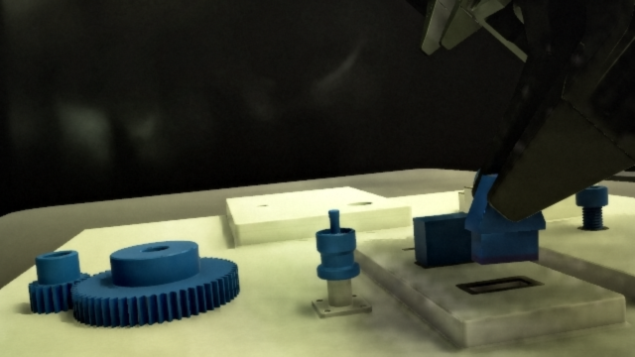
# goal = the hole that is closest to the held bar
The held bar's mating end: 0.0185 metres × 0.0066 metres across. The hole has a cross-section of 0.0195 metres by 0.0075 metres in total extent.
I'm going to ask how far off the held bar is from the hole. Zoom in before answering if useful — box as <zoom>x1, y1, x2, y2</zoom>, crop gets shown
<zoom>430, 170, 580, 320</zoom>
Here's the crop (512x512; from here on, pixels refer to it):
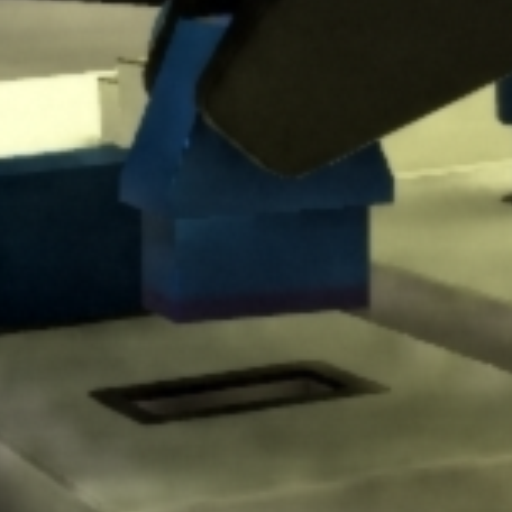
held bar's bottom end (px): (255, 307)
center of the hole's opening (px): (234, 391)
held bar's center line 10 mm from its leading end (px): (254, 197)
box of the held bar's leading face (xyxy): [142, 291, 370, 324]
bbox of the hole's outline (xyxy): [118, 368, 353, 415]
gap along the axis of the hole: 8.5 mm
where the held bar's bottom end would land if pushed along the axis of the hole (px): (260, 400)

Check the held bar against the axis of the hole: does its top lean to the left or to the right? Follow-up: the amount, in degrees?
3 degrees right

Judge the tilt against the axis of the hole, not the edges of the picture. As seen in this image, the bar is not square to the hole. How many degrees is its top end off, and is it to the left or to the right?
3 degrees, to the right

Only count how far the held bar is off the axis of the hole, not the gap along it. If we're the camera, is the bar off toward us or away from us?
toward us

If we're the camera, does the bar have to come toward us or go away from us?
away from us

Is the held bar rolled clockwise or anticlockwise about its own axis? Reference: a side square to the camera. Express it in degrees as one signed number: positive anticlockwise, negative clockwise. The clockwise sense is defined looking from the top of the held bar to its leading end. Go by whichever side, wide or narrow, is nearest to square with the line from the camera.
29
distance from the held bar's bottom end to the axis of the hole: 3.7 mm
